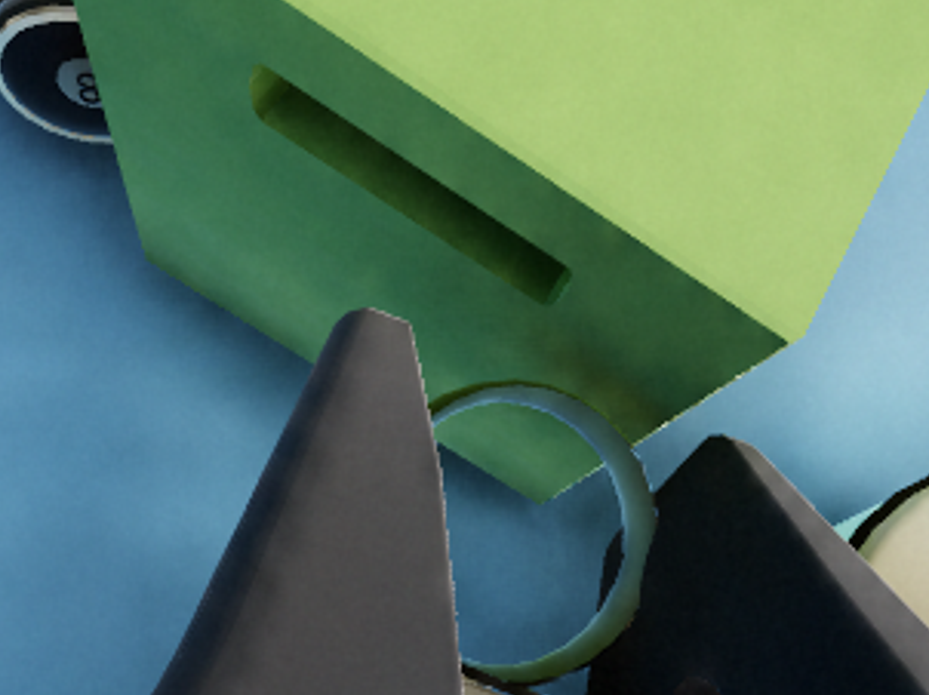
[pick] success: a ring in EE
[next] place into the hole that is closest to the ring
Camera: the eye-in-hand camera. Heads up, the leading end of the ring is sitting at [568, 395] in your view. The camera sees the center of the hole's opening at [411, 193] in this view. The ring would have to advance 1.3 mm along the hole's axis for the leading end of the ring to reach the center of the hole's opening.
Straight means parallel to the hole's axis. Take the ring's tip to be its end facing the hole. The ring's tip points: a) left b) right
a
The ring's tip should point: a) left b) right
b
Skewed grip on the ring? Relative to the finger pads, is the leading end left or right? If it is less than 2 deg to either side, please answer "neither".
Right
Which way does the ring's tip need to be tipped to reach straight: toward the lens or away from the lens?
Away from the lens, by 5°.
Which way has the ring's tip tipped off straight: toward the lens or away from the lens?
Toward the lens, by 5°.
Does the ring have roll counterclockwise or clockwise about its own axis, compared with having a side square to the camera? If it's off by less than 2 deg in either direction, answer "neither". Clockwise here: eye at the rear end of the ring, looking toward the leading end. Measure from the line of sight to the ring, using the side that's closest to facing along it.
Clockwise
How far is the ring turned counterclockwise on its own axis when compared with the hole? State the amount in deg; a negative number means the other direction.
-8
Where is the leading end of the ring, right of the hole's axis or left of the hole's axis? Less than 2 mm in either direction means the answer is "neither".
Right
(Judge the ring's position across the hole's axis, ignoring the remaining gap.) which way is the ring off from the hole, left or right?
right
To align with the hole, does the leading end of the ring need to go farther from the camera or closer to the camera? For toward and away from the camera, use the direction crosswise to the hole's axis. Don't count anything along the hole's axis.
Closer
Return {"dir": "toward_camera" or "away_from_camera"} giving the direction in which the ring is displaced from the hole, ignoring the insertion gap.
{"dir": "away_from_camera"}
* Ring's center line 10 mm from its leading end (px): [511, 533]
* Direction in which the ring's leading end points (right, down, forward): [0.37, -0.91, 0.22]
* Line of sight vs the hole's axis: 63 deg
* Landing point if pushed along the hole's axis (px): [577, 379]
